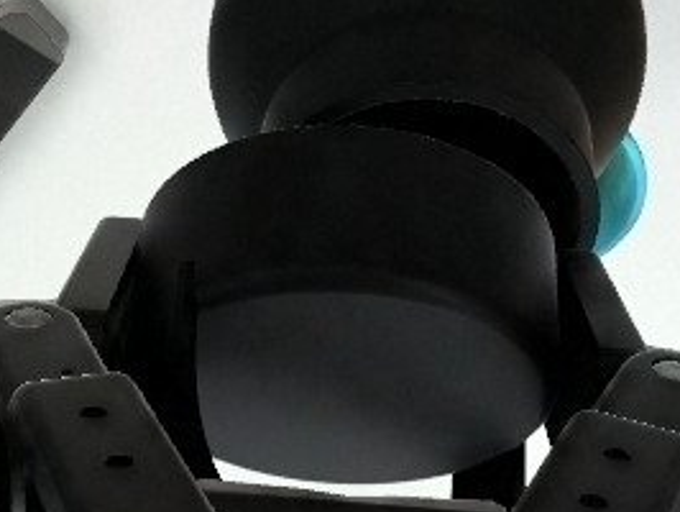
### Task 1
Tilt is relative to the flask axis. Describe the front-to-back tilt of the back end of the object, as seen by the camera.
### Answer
Leaning away from the camera
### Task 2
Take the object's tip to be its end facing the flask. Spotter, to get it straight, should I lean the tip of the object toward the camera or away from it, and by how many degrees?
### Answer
Away from the camera, 13°
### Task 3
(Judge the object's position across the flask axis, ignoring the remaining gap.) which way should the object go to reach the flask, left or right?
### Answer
right
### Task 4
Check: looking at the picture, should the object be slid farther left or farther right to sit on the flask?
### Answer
Farther right
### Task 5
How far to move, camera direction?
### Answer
1.0 mm away from the camera.
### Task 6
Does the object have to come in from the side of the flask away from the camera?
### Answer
No
